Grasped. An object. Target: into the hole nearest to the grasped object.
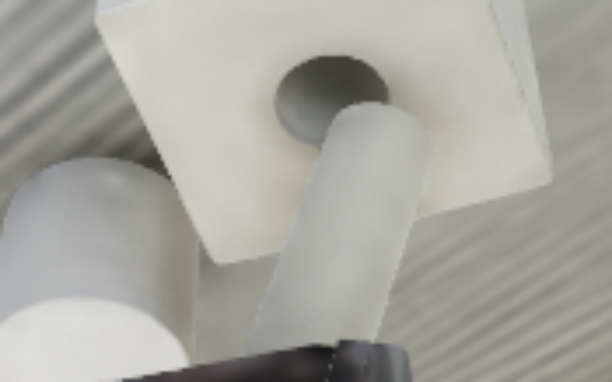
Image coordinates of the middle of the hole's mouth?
(331, 103)
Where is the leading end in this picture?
(383, 138)
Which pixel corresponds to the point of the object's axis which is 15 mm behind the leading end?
(333, 276)
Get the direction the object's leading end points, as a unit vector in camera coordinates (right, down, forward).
[0.36, -0.63, 0.68]
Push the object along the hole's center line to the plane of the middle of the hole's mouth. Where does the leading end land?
(382, 122)
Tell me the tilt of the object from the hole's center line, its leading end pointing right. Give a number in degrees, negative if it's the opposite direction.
+17.2
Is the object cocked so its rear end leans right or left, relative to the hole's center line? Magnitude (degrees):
17.2° left
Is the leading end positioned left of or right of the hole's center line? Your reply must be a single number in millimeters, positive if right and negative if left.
+4.0
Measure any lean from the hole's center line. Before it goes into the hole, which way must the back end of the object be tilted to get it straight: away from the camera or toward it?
The back end must be tilted 6.5° toward the camera.
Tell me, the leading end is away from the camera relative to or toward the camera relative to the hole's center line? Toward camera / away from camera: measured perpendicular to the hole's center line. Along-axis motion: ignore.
Away
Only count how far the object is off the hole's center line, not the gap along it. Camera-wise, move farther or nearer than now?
Nearer
